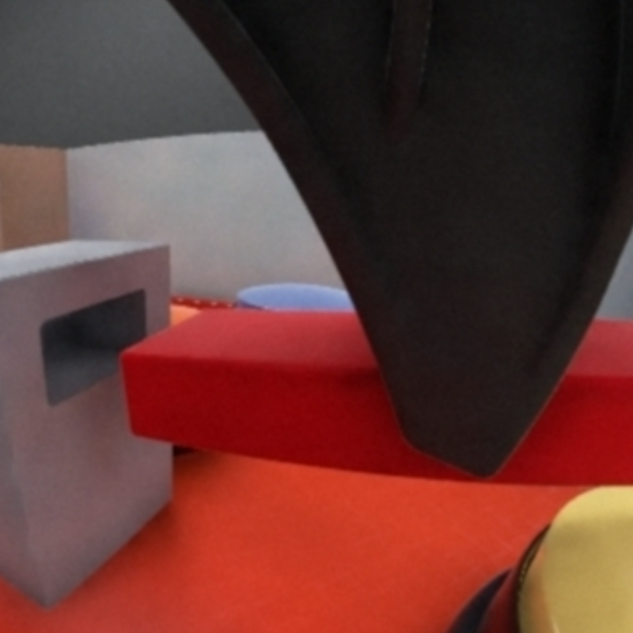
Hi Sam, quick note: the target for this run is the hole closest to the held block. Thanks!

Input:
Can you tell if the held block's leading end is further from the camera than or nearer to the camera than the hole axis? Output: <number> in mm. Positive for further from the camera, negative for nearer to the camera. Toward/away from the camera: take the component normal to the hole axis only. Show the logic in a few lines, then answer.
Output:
Leading end at (169, 365), hole at (101, 342)
Gap along the axis ≈ 15.1 mm
Pushed straight in, it lands at (101, 350)
Its miss has a component of 1.8 px further from the camera
Scale that way ≈ 3.26 px/mm
Offset = 1.8 / 3.26 = 0.6 mm
Final answer: +0.6
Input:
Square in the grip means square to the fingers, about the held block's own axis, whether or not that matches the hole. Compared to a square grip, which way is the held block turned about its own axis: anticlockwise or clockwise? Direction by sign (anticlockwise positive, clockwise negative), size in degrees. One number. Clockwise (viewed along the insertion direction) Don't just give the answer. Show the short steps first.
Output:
Across its leading end, its midline runs from (165, 326) to (173, 402)
Square in the fingers, that would run from (165, 326) to (173, 402)
So it's rolled about 0°
Final answer: 0
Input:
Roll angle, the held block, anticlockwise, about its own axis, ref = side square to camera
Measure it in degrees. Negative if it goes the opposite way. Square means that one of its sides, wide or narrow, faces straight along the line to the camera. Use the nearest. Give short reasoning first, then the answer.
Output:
Across its leading end, its midline runs from (165, 326) to (173, 402)
Square to the camera, that would run from (173, 325) to (165, 405)
So it's rolled about 22° anticlockwise
Final answer: +22
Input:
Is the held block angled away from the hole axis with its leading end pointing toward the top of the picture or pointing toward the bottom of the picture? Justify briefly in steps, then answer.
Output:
Leading end at (169, 365)
50 mm back along its center line: (481, 386)
If it were straight, that would be at (475, 425)
The difference has a component of 39.6 px toward the top of the picture
At about 7.34 px/mm, that's 39.6 / 7.34 = 5.4 mm
Its back end leans asin(5.4 / 50) = 6° that way, so its leading end points toward the bottom of the picture
Final answer: Down
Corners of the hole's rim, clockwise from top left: (38, 322), (145, 287), (147, 356), (48, 409)
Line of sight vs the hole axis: 52 deg
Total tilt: 6 deg
